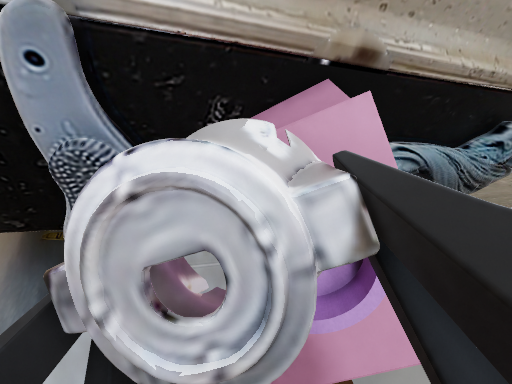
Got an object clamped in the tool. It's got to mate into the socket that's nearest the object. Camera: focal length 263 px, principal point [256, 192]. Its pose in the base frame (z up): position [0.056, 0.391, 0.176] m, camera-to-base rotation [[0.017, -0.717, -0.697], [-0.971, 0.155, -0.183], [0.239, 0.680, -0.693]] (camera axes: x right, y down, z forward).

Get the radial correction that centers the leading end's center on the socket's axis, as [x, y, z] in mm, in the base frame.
[-21.3, -18.6, 27.0]

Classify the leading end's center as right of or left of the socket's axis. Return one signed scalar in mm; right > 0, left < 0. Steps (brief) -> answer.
Leading end at [245, 211], socket at [308, 256]
Gap along the axis ≈ 42.0 mm
Pushed straight in, it lands at [261, 197]
Its miss has a component of 47.7 px left
Scale that way ≈ 1.95 px/mm
Offset = 47.7 / 1.95 = 24.5 mm
So: -24.5

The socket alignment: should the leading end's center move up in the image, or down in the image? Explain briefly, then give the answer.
Leading end at [245, 211], socket at [308, 256]
Gap along the axis ≈ 42.0 mm
Pushed straight in, it lands at [261, 197]
Its miss has a component of 57.8 px up in the image
Scale that way ≈ 1.9 px/mm
Offset = 57.8 / 1.9 = 30.4 mm
So: down

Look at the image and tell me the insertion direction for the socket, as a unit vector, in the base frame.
[-0.60, -0.35, -0.72]

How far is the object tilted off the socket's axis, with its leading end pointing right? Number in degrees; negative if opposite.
0

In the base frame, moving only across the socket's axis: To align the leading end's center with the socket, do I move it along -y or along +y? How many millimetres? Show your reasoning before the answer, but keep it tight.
Move right ≈ 24.5 mm, along [0.11, -0.93, 0.36]
Move down in the image ≈ 30.5 mm, along [-0.79, 0.13, 0.60]
y: 24.5 × -0.93 + 30.5 × 0.13 = -18.8 mm
So: -y, 18.8 mm

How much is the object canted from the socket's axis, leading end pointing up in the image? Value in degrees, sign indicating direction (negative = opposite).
+1

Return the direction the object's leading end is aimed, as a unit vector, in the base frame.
[-0.60, -0.35, -0.72]

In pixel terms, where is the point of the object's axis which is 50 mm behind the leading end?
[187, 266]

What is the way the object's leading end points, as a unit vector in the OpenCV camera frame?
[0.16, -0.12, 0.98]

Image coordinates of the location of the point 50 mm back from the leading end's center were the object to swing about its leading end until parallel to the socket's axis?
[188, 264]

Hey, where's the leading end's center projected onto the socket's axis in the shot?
[312, 297]

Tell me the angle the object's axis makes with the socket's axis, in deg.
1 degree
